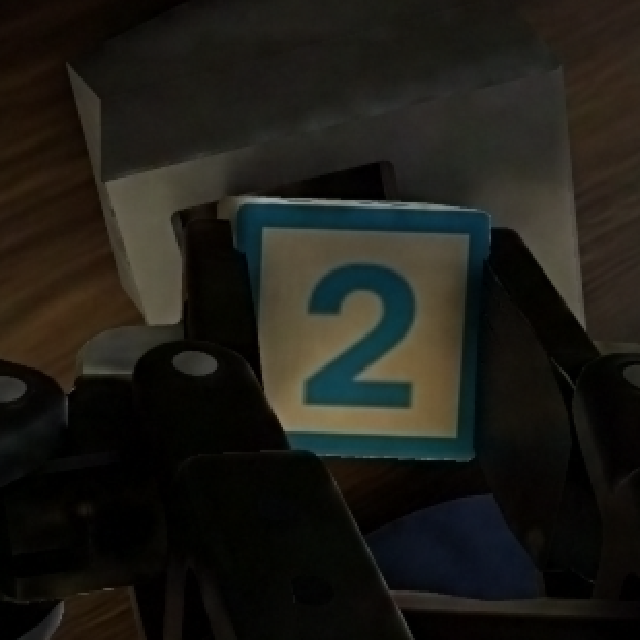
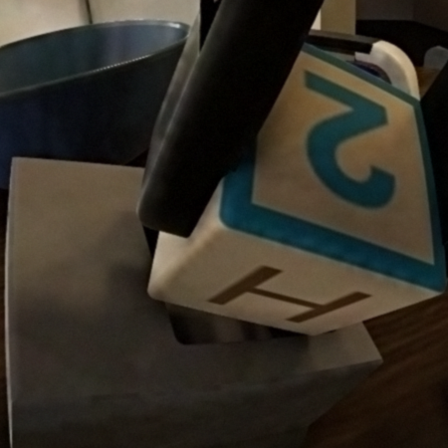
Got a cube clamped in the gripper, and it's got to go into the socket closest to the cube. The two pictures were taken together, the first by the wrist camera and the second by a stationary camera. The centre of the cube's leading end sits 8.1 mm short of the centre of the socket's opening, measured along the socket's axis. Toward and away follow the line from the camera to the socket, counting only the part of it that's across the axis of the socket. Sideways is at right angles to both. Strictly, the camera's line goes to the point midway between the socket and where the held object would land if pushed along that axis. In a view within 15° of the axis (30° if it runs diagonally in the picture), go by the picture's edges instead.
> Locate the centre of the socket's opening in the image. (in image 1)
(300, 279)
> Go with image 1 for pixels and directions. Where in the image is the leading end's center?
(318, 305)
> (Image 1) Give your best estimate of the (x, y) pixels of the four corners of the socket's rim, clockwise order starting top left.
(168, 212), (392, 158), (424, 342), (218, 388)
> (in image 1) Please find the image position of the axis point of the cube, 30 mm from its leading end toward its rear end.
(358, 333)
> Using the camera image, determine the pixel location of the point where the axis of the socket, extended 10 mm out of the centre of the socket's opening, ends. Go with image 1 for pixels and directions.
(310, 316)
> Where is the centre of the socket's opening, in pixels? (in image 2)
(236, 266)
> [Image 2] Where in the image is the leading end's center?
(246, 234)
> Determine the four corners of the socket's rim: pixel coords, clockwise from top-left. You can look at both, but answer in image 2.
(135, 203), (273, 213), (338, 331), (177, 345)
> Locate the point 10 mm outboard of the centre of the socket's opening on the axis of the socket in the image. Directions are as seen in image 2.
(258, 226)
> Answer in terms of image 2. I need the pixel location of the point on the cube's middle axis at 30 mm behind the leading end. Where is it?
(350, 144)
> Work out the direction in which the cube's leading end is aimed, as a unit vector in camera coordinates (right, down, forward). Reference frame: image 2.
[-0.25, 0.36, 0.90]
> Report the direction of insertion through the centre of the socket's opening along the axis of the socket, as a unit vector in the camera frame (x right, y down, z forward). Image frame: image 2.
[-0.28, 0.72, 0.63]
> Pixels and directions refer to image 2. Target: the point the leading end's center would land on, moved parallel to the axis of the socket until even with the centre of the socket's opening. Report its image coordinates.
(229, 266)
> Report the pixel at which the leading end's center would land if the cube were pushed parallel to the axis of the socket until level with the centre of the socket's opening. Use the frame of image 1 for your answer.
(310, 276)
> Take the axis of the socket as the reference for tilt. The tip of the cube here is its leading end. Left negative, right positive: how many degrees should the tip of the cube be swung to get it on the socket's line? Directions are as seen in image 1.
7°
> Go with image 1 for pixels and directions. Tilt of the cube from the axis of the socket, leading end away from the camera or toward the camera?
Away
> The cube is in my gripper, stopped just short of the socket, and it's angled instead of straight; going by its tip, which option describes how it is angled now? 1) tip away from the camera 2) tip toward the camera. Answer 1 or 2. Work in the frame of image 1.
1
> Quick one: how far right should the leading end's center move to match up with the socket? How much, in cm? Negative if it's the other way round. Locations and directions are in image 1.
-0.16
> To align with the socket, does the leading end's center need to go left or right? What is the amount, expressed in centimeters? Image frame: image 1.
Left, 0.16 cm
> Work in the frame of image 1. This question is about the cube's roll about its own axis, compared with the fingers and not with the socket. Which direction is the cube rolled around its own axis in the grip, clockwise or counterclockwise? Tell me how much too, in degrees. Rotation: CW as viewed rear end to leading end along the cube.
0°
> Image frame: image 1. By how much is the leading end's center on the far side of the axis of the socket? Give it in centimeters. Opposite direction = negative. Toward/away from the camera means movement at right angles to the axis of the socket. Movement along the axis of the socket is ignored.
0.00
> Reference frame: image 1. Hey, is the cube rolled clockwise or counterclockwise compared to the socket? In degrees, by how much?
Clockwise, 17°
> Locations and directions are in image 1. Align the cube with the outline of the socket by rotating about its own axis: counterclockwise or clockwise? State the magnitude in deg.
Counterclockwise, 17°
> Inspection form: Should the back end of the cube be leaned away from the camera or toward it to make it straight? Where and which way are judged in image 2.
The back end should be leaned 24° away from the camera.
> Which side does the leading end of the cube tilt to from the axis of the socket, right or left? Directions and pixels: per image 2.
Left
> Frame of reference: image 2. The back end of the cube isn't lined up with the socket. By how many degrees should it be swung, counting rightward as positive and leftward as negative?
-12°
